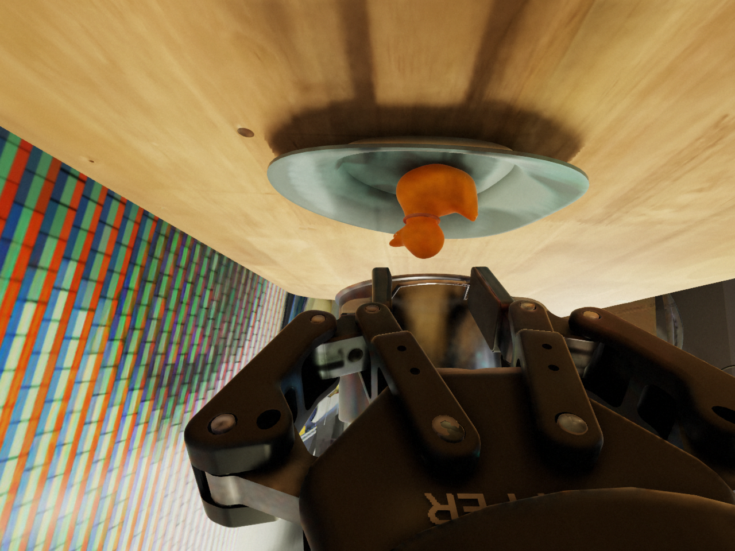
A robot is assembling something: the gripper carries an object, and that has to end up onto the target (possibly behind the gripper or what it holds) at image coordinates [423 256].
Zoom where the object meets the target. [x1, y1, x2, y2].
[300, 190, 550, 440]
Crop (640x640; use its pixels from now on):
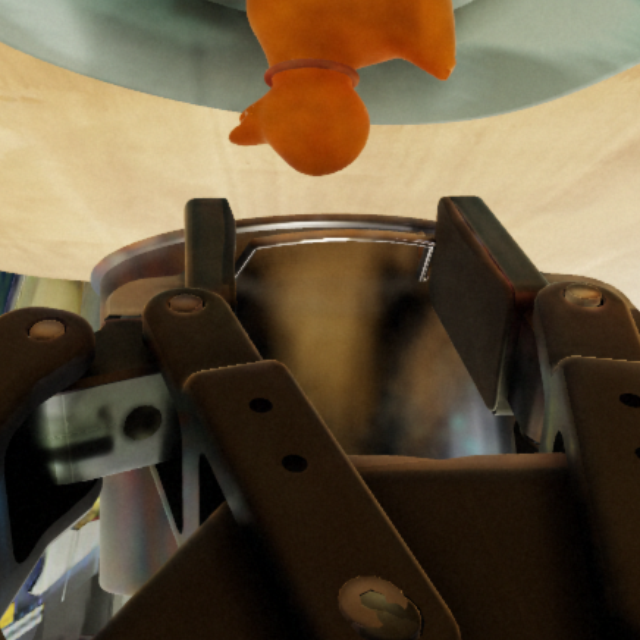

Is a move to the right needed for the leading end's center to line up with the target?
yes

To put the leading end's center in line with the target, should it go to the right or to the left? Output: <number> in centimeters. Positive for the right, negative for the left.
0.3

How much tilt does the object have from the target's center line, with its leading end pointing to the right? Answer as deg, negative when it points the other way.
-7

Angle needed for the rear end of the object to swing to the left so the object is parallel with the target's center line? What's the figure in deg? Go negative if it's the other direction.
7

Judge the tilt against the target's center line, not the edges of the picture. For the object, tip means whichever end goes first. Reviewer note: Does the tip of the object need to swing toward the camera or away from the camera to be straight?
The tip needs to swing 5° toward the camera.

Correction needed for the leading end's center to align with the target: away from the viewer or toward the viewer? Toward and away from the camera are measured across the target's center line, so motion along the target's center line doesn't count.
toward

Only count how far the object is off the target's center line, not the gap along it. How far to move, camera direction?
11 mm toward the camera.

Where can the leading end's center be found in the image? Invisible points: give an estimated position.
[294, 275]

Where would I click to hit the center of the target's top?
[315, 169]

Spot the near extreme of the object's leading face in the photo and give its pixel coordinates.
[293, 211]

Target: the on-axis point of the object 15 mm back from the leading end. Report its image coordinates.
[298, 338]

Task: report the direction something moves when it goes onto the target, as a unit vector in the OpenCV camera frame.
[0.09, -0.98, 0.20]

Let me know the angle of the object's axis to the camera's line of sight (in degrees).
76

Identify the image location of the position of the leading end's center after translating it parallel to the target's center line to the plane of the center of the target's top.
[300, 180]
